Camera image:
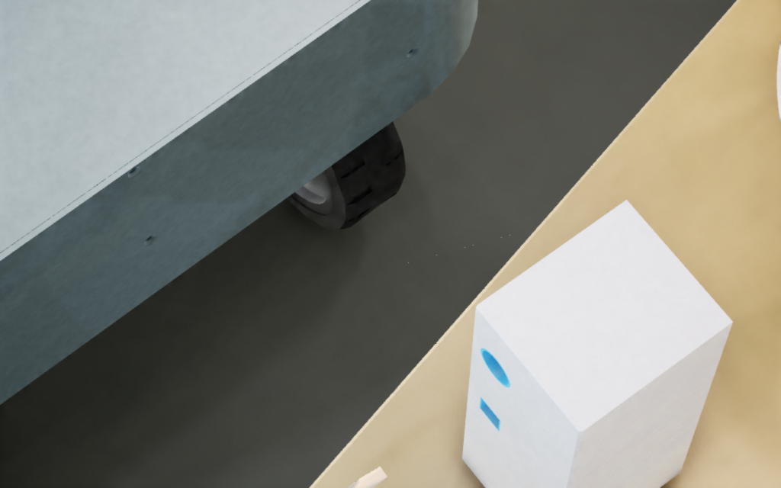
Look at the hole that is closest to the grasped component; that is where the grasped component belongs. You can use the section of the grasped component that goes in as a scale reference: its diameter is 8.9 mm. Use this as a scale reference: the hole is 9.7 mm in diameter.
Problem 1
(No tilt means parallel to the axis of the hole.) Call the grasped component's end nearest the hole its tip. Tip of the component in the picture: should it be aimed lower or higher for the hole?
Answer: higher
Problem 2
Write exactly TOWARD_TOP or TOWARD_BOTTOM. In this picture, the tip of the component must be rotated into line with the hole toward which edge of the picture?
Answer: TOWARD_TOP
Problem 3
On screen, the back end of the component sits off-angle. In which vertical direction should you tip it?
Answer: Down
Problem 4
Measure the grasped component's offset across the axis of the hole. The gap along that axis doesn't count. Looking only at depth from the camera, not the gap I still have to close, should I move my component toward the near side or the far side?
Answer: Toward the near side.
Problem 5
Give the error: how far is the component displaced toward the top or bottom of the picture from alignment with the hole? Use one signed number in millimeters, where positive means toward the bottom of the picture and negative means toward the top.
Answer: +4.6 mm
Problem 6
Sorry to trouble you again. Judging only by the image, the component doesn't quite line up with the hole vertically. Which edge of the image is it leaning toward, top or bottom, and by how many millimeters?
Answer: Bottom, 4.6 mm
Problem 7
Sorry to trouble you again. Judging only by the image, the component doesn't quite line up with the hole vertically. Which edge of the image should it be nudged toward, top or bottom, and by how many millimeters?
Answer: Top, 4.6 mm
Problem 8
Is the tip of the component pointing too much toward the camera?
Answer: No
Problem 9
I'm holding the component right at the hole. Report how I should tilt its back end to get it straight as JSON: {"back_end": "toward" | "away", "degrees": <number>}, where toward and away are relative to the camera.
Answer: {"back_end": "away", "degrees": 6.6}
